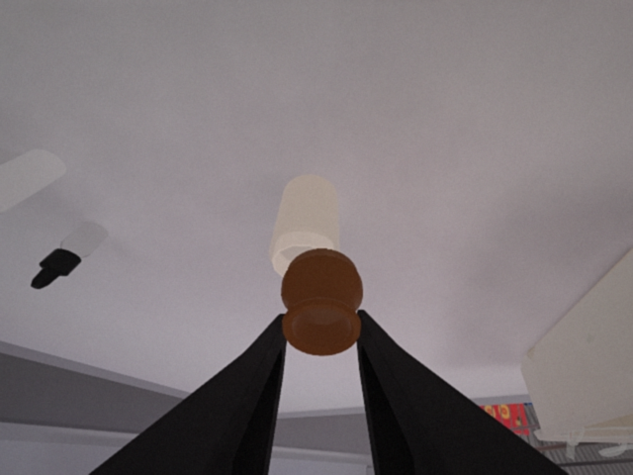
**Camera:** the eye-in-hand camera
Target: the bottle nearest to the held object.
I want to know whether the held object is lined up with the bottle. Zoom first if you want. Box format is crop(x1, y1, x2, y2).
crop(250, 220, 410, 380)
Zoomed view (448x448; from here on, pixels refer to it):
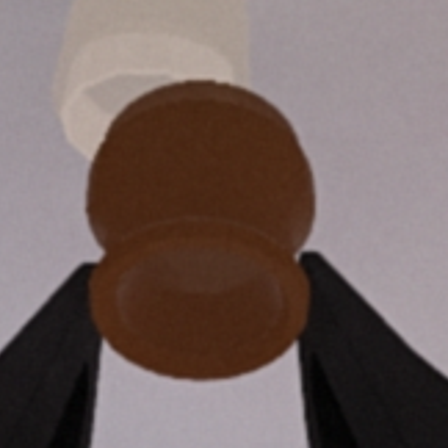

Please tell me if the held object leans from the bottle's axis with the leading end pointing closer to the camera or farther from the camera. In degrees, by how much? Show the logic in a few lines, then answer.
If it were straight, the held object would be seen about 55° from end-on
It's seen about 39° from end-on
Its rear end leans 55 - 39 = 16° closer to the camera, so its leading end points farther from the camera
=> Farther, 16°

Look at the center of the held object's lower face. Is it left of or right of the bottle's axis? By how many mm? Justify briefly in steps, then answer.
Leading end at (200, 165), bottle at (148, 127)
Gap along the axis ≈ 7.5 mm
Pushed straight on, it lands at (201, 134)
Its miss has a component of 53.3 px right
Scale that way ≈ 5.01 px/mm
Offset = 53.3 / 5.01 = 10.6 mm
=> Right, 10.6 mm
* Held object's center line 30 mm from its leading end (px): (198, 292)
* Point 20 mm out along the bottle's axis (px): (139, 216)
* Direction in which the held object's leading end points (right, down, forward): [0.03, -0.49, 0.87]
